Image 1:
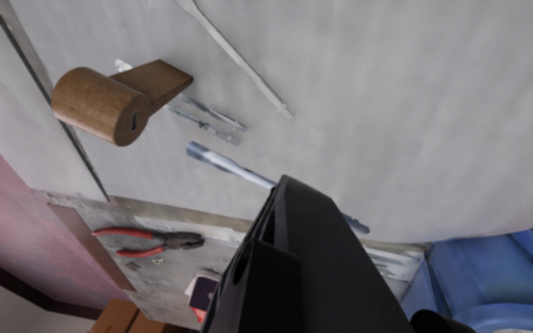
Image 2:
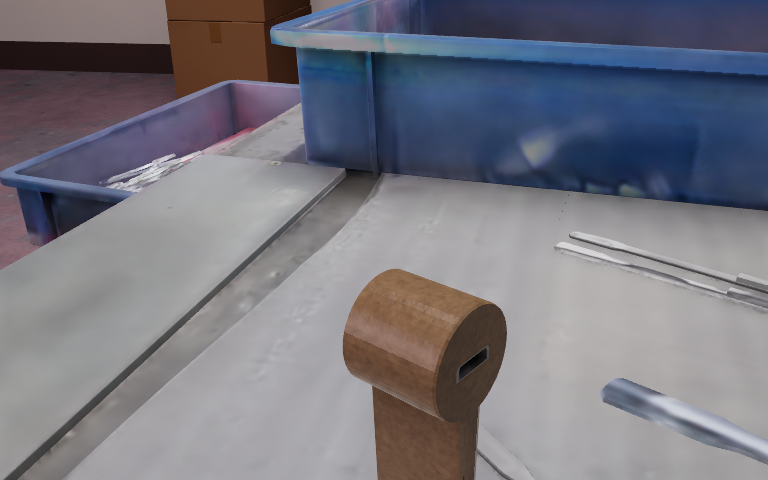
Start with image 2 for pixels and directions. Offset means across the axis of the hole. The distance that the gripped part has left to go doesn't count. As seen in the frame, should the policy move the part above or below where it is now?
Below
